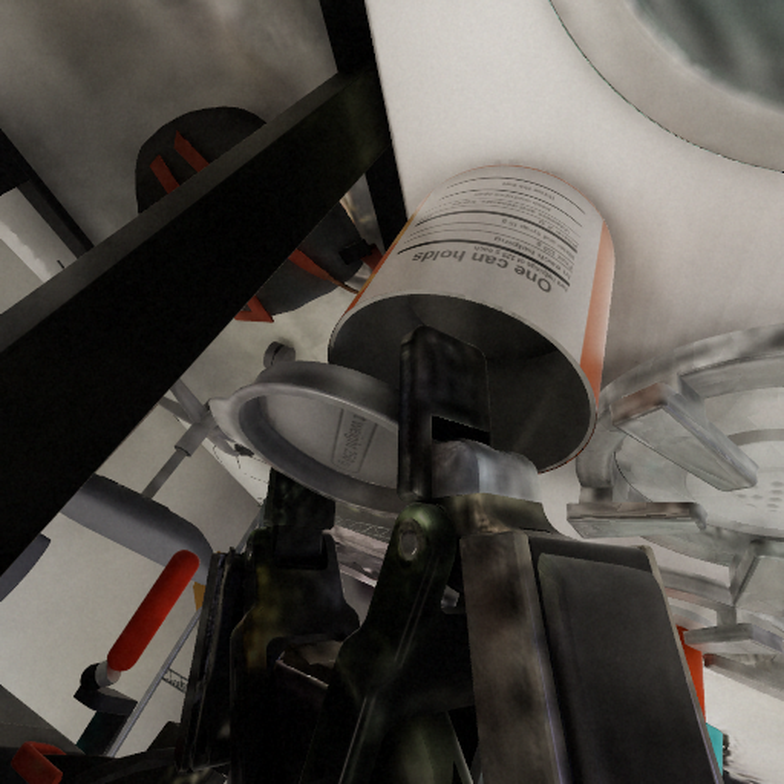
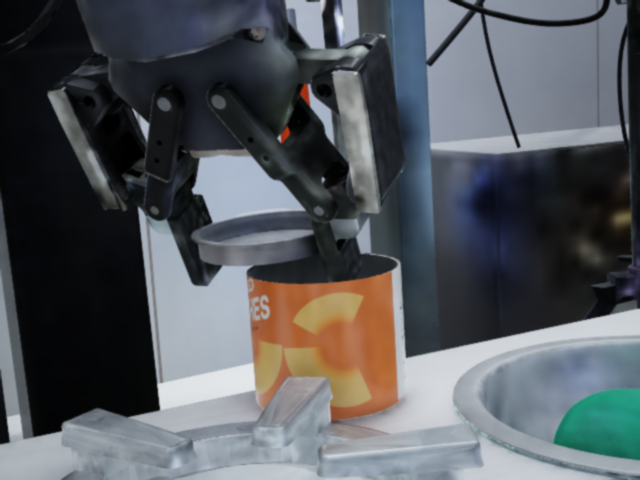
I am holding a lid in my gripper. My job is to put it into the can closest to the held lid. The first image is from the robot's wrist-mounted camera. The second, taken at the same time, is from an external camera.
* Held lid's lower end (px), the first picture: (354, 434)
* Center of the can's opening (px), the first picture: (448, 401)
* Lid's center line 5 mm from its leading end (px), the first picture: (347, 449)
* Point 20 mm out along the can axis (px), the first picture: (421, 470)
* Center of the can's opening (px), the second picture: (323, 267)
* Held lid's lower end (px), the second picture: (269, 247)
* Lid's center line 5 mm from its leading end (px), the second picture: (267, 236)
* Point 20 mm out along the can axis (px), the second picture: (320, 220)
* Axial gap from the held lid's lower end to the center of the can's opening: 6.8 mm
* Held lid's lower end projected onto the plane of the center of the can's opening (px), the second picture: (270, 262)
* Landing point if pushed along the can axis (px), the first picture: (364, 415)
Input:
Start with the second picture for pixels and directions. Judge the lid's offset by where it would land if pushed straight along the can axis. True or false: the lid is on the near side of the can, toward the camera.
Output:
False
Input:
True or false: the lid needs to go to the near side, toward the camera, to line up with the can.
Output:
True
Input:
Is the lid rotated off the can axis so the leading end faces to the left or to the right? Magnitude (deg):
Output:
Right, 3°
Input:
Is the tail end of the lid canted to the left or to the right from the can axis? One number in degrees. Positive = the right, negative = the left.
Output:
-3
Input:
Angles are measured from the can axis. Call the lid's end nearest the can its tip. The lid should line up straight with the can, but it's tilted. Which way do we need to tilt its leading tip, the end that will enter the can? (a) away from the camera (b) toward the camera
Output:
b
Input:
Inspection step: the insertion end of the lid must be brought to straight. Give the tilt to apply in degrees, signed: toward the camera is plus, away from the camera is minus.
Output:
3°
